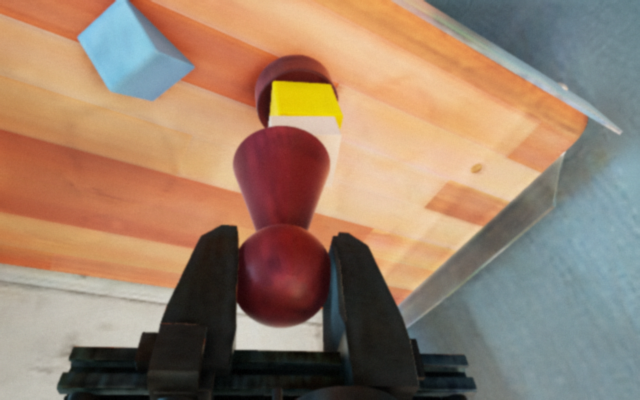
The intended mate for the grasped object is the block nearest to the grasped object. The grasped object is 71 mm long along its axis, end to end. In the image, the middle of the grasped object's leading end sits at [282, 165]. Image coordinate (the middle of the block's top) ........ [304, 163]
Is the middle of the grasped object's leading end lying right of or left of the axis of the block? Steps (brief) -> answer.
Leading end at [282, 165], block at [304, 163]
Gap along the axis ≈ 2.4 mm
Pushed straight on, it lands at [281, 161]
Its miss has a component of 22.1 px left
Scale that way ≈ 2.4 px/mm
Offset = 22.1 / 2.4 = 9.2 mm
Final answer: Left

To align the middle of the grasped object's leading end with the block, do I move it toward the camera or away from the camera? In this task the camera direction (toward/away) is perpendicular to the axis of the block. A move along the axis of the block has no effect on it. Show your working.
Leading end at [282, 165], block at [304, 163]
Gap along the axis ≈ 2.4 mm
Pushed straight on, it lands at [281, 161]
Its miss has a component of 6.0 px toward the camera
Scale that way ≈ 1.87 px/mm
Offset = 6.0 / 1.87 = 3.2 mm
Final answer: Away

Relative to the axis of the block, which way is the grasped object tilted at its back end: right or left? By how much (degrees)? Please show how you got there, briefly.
Leading end at [282, 165]
50 mm back along its center line: [283, 262]
If it were straight, that would be at [298, 262]
The difference has a component of 15.1 px left
At about 3.11 px/mm, that's 15.1 / 3.11 = 4.9 mm
Its back end leans asin(4.9 / 50) = 6° that way, so its leading end points right
Final answer: Left, 6 degrees

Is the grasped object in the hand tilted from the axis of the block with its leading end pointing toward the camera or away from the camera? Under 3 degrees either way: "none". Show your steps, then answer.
Leading end at [282, 165]
50 mm back along its center line: [283, 262]
If it were straight, that would be at [298, 262]
The difference has a component of 2.5 px toward the camera
At about 1.9 px/mm, that's 2.5 / 1.9 = 1.3 mm
Its back end leans asin(1.3 / 50) = 1° that way, so its leading end points away from the camera
Final answer: none
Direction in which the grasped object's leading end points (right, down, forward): [-0.07, -0.69, 0.72]
